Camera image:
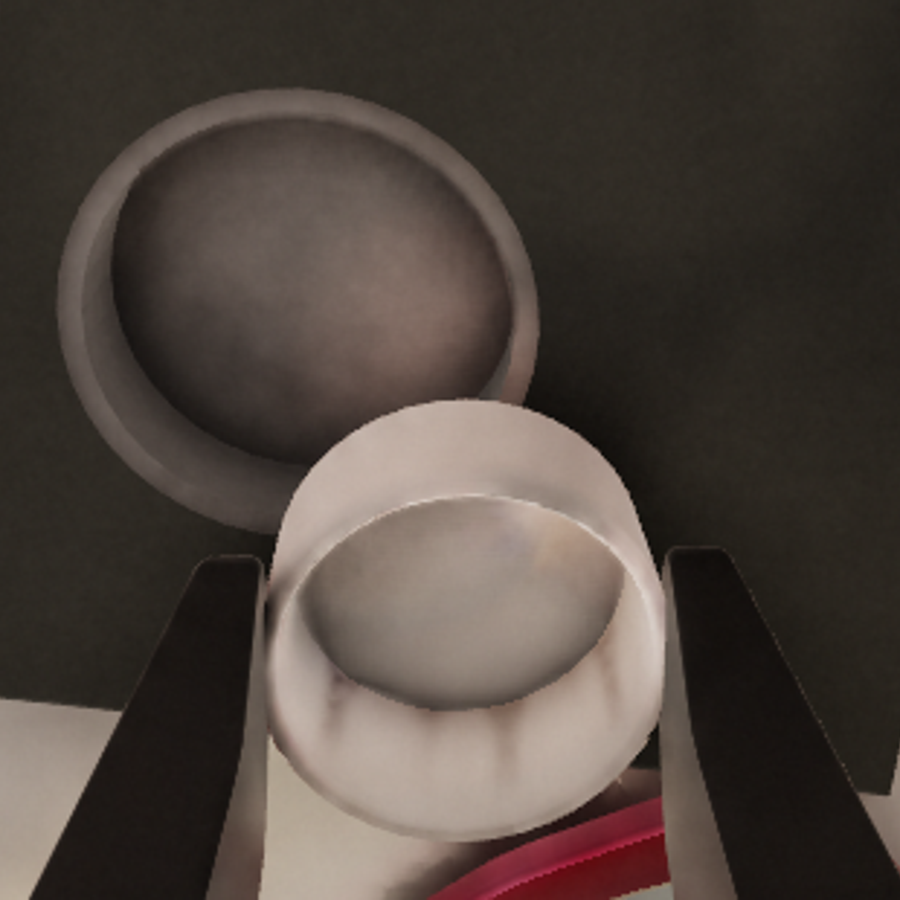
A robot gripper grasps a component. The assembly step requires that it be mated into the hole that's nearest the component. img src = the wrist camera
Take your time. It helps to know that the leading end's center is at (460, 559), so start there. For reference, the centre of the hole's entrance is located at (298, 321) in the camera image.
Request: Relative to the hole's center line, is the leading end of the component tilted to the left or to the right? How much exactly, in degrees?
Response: Left, 6°
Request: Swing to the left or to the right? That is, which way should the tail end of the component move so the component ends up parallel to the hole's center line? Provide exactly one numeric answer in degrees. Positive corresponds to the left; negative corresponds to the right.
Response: 6
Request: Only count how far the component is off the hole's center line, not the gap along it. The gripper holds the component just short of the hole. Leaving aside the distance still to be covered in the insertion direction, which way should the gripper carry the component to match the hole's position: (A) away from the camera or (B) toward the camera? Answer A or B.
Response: B
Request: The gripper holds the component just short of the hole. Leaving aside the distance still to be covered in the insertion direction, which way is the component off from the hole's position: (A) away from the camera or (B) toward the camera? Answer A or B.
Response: A
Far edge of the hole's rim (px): (254, 510)
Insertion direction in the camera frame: [-0.02, -0.30, 0.95]
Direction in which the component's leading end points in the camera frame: [-0.11, -0.33, 0.94]
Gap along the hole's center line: 8.2 mm
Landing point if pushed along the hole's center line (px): (467, 508)
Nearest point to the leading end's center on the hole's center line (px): (281, 362)
